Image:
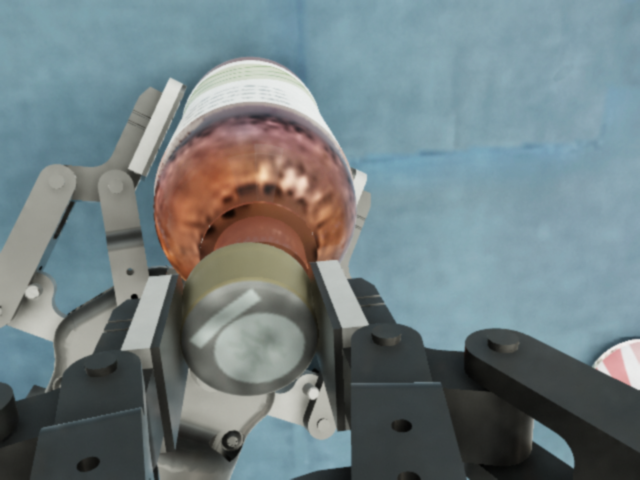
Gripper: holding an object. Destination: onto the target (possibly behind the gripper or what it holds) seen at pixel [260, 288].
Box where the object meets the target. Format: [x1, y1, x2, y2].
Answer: [150, 170, 370, 390]
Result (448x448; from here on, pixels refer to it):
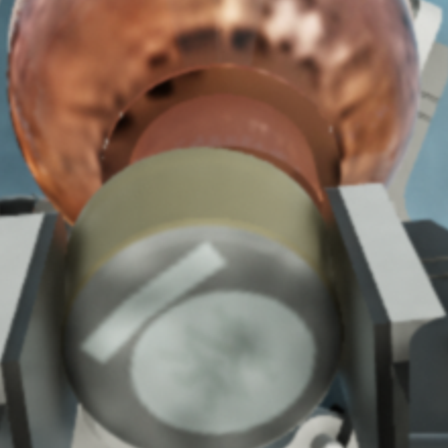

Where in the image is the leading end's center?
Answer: [200, 267]

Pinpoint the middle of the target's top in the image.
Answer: [225, 240]

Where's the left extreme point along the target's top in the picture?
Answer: [120, 243]

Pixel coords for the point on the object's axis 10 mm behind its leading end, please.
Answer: [202, 312]

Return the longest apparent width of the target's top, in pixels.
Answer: 209

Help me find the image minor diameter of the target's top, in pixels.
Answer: 182

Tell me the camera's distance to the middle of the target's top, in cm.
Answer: 14.8 cm

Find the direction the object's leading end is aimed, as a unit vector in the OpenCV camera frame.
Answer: [-0.13, -0.39, 0.91]

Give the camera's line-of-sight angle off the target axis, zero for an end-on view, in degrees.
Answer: 29

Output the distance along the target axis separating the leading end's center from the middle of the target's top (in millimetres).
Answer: 5.9

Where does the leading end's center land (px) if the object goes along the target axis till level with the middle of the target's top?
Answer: [200, 243]

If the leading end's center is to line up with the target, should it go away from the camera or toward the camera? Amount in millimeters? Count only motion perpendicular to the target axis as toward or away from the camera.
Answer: 0.2 mm toward

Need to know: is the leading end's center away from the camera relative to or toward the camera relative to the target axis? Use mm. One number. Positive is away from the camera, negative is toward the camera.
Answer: 0.2

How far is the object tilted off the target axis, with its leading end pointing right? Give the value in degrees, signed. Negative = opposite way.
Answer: -1

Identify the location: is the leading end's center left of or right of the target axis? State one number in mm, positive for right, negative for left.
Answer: -3.0

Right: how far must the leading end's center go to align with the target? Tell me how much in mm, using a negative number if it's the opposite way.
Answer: 3.0
